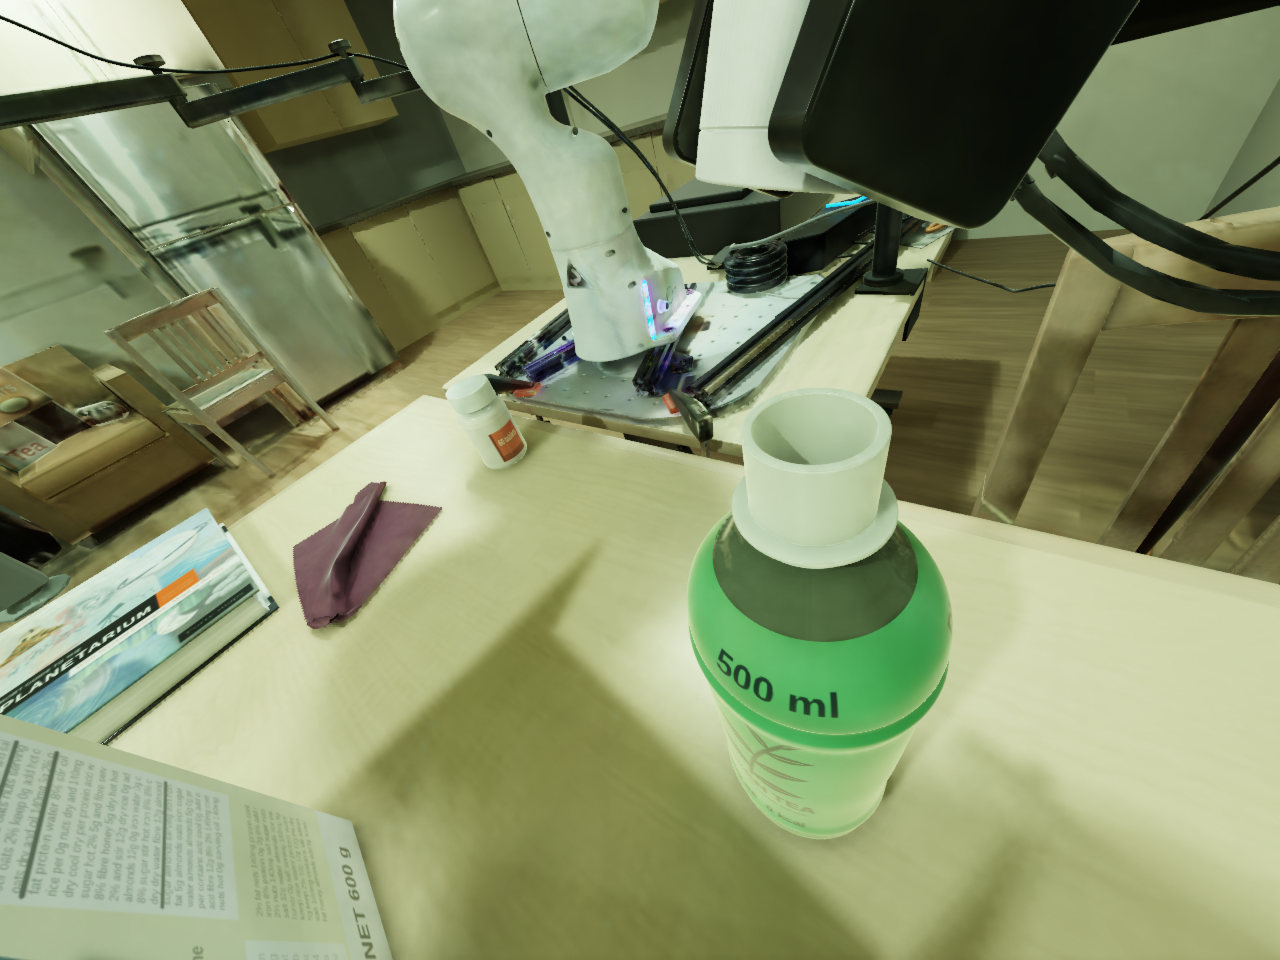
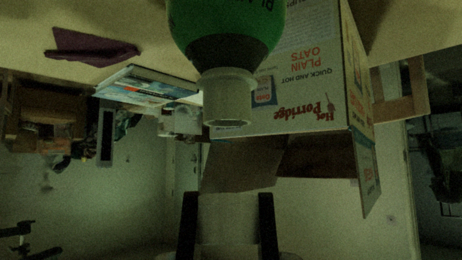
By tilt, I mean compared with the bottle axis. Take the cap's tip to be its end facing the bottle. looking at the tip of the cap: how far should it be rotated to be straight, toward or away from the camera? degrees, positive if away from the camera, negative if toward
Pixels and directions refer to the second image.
-16°

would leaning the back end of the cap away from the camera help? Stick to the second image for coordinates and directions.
yes

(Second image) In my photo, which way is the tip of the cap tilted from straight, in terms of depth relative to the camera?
Away from the camera
